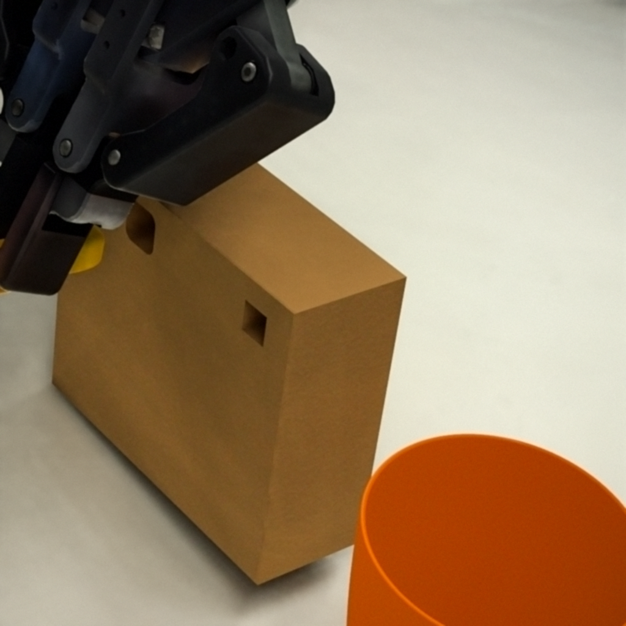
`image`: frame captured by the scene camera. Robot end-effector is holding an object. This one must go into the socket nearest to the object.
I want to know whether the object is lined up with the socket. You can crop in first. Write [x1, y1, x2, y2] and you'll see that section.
[40, 160, 160, 280]
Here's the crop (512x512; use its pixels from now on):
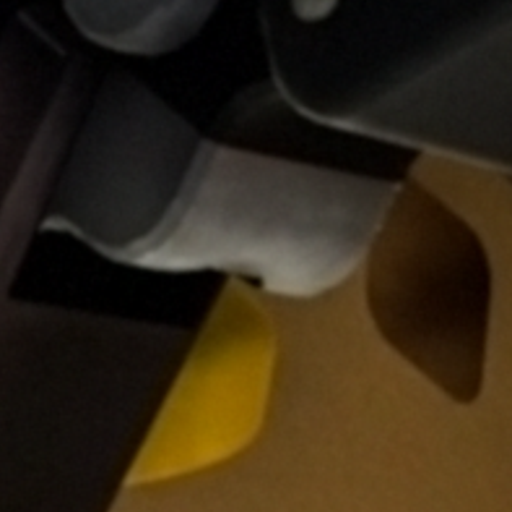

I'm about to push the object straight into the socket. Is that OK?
Not yet. Roll the object 6 deg counterclockwise, as seen from its rear end. Then guide it straight in.
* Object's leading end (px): (236, 341)
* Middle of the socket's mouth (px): (427, 284)
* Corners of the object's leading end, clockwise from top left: (203, 229), (293, 321), (269, 452), (181, 360)
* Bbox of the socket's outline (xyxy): [365, 166, 491, 402]
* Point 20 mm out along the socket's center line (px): (177, 355)
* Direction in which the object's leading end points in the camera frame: [0.77, -0.25, 0.59]

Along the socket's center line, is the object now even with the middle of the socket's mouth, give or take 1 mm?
No
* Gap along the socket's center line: 15.2 mm
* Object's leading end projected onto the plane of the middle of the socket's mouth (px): (426, 287)
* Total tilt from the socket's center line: 2 deg
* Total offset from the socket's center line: 0.3 mm
